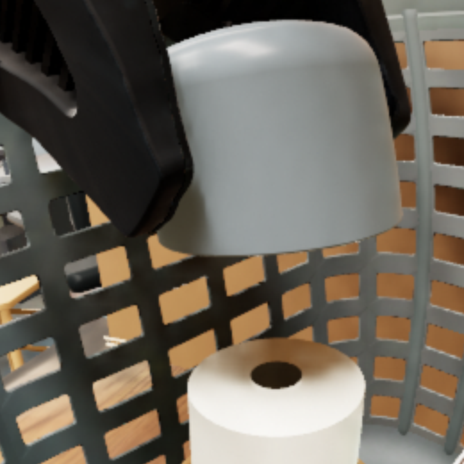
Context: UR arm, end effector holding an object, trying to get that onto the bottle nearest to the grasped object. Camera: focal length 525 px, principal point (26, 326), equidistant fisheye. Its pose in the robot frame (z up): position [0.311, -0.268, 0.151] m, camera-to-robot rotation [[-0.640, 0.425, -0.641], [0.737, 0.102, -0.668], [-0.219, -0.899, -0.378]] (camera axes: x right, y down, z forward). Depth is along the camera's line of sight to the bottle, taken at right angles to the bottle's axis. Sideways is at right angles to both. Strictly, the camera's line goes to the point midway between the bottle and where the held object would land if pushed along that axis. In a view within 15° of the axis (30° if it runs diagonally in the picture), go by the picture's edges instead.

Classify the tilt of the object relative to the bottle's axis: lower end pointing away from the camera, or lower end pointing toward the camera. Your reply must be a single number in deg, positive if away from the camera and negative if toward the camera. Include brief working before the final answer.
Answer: If it were straight, the object would be seen about 75° from end-on
It's seen about 78° from end-on
Its rear end leans 78 - 75 = 3° away from the camera, so its lower end points toward the camera
=> -3
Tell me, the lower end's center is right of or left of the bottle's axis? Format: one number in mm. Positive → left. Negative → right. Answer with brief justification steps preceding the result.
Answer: Lower end at (279, 222), bottle at (276, 374)
Gap along the axis ≈ 22.8 mm
Pushed straight on, it lands at (284, 370)
Its miss has a component of 7.8 px right
Scale that way ≈ 6.41 px/mm
Offset = 7.8 / 6.41 = 1.2 mm
=> -1.2
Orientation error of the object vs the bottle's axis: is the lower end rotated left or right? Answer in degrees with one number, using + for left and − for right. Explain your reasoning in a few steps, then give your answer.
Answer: Lower end at (279, 222)
20 mm back along its center line: (253, 74)
If it were straight, that would be at (261, 72)
The difference has a component of 7.9 px left
At about 7.55 px/mm, that's 7.9 / 7.55 = 1.0 mm
Its rear end leans asin(1.0 / 20) = 3° that way, so its lower end points right
=> -3
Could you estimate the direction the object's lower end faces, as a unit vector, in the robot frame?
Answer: [0.04, 0.07, -1.00]
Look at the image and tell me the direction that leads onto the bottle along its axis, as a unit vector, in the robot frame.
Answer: [0.00, 0.00, -1.00]
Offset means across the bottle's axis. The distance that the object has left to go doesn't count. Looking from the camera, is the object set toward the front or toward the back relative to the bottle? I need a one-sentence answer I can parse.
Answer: It is set toward the back.
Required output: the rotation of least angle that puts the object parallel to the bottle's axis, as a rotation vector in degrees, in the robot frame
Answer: [-4, 2, 0]
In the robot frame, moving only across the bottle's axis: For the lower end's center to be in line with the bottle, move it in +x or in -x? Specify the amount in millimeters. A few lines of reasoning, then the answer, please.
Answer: Move right ≈ -1.2 mm, along [-0.28, 0.96, 0.00]
Move away from the camera ≈ -1.2 mm, along [-0.96, -0.28, 0.00]
x: -1.2 × -0.28 + -1.2 × -0.96 = 1.5 mm
=> +x, 1.5 mm
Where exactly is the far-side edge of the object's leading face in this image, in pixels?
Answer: (277, 201)
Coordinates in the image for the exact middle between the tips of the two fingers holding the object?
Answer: (289, 167)
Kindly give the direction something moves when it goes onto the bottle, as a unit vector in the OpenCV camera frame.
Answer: [0.22, 0.90, 0.38]
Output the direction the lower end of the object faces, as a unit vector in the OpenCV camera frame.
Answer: [0.24, 0.92, 0.31]
